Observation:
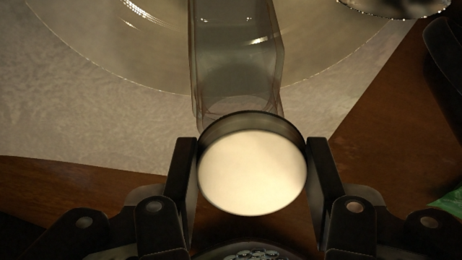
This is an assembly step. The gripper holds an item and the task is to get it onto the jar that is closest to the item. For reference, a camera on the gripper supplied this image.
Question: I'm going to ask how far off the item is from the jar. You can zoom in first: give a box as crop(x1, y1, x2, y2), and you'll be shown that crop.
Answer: crop(140, 40, 310, 210)
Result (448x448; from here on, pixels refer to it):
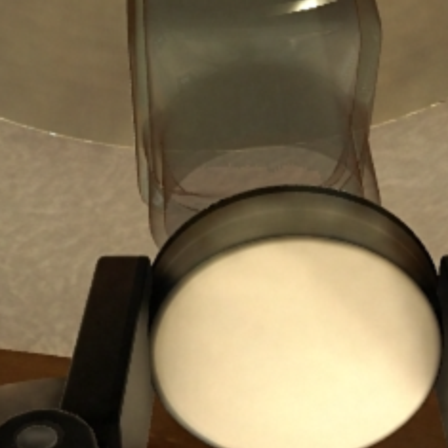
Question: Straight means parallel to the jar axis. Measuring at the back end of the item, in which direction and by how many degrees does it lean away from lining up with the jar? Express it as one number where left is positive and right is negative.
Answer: +2°
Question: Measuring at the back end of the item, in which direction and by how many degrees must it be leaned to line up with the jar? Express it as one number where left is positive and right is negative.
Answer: -2°
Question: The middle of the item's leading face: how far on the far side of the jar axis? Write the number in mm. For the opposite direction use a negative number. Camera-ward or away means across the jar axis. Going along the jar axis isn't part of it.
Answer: -2.1
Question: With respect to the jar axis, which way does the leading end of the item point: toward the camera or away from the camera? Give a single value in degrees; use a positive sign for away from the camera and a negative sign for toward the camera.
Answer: +15
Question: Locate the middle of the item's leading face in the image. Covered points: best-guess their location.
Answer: [291, 309]
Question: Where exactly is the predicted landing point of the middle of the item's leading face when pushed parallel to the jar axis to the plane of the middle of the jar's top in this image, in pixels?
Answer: [278, 207]
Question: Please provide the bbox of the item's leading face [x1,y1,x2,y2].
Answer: [142, 181, 440, 420]
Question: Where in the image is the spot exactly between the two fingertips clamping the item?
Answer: [290, 303]
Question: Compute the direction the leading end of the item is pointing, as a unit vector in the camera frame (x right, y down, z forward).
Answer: [0.00, -0.55, 0.84]
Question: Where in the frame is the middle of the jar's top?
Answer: [265, 217]
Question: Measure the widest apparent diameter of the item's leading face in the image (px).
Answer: 298 px
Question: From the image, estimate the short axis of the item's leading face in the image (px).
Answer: 237 px
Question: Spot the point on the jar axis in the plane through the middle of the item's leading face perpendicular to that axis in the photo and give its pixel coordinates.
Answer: [276, 319]
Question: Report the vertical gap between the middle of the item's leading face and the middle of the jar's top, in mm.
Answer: 20.7 mm
